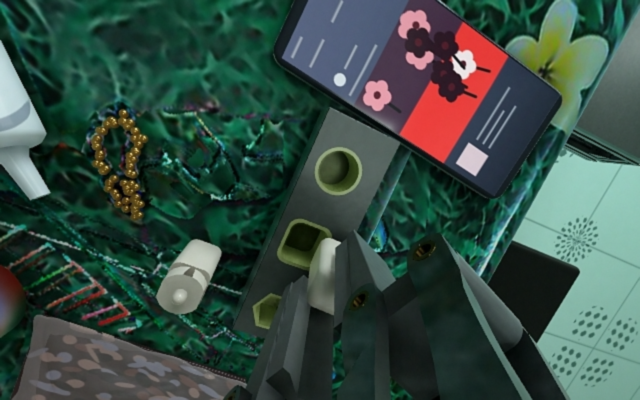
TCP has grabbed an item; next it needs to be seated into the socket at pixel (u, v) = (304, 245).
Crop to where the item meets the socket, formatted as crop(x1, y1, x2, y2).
crop(240, 180, 400, 340)
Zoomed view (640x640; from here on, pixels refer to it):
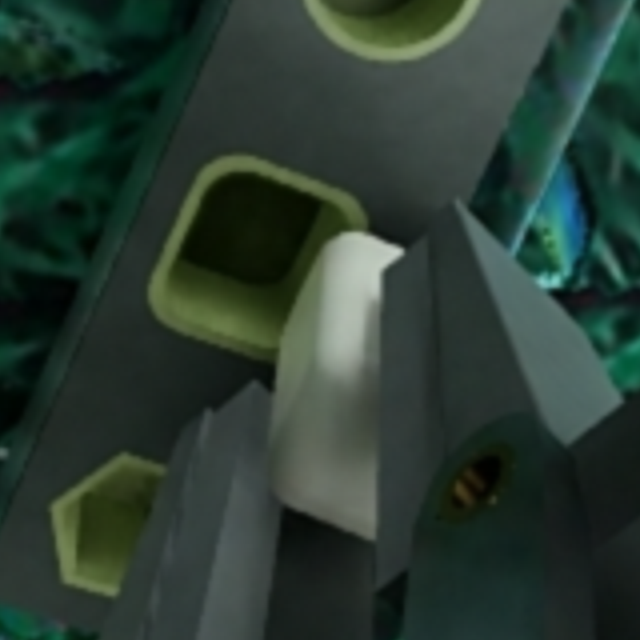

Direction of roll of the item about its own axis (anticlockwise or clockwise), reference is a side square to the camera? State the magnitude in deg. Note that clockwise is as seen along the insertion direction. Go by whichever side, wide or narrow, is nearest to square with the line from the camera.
clockwise, 28 degrees

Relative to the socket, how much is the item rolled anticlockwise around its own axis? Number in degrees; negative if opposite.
1

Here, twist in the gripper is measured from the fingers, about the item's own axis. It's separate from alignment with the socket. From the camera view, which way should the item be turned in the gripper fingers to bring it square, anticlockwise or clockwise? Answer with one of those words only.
clockwise

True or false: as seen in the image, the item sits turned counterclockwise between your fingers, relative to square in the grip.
True

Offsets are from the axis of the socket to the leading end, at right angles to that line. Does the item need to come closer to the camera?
Yes.

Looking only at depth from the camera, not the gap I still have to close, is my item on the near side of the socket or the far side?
It's on the far side.

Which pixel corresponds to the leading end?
(369, 317)

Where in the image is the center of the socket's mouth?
(258, 261)

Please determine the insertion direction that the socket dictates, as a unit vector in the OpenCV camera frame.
[-0.14, -0.23, 0.96]

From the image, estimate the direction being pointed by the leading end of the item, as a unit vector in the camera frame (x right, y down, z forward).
[0.01, -0.25, 0.97]

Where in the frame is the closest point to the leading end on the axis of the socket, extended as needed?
(261, 270)

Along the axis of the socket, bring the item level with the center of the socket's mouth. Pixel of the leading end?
(365, 307)

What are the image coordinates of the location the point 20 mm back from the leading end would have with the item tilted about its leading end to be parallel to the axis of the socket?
(400, 389)
